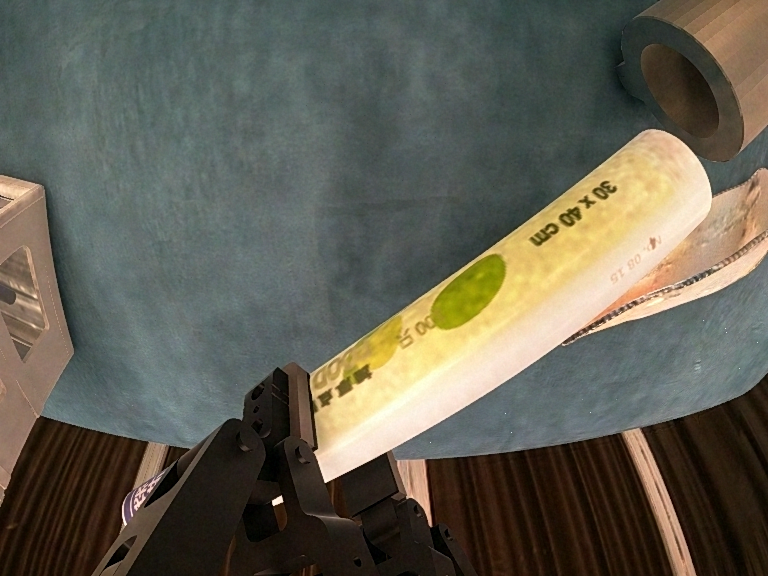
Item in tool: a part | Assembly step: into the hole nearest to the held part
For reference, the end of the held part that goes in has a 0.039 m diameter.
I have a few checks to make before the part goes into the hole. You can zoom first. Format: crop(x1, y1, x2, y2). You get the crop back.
crop(328, 0, 768, 440)
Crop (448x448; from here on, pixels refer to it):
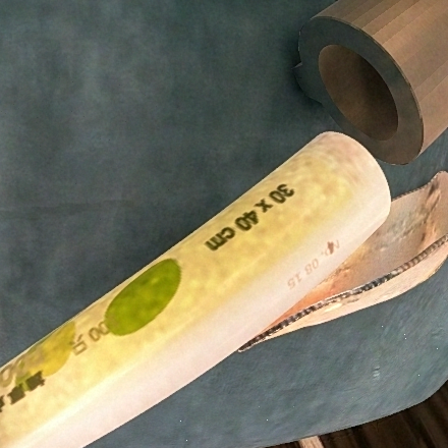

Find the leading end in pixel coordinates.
[352, 177]

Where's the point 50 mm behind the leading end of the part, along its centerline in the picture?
[257, 256]

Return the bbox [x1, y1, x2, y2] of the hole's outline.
[318, 44, 398, 140]

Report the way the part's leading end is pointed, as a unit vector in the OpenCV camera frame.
[0.79, -0.58, -0.19]

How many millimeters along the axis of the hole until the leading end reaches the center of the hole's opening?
29.5 mm

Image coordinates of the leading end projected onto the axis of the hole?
[310, 130]

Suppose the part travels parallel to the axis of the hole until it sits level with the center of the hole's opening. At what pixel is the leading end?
[398, 137]

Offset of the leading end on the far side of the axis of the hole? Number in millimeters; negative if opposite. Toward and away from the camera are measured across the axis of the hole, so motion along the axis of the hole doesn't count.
-5.6

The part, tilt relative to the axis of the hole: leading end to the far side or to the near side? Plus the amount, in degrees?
Far side, 11°
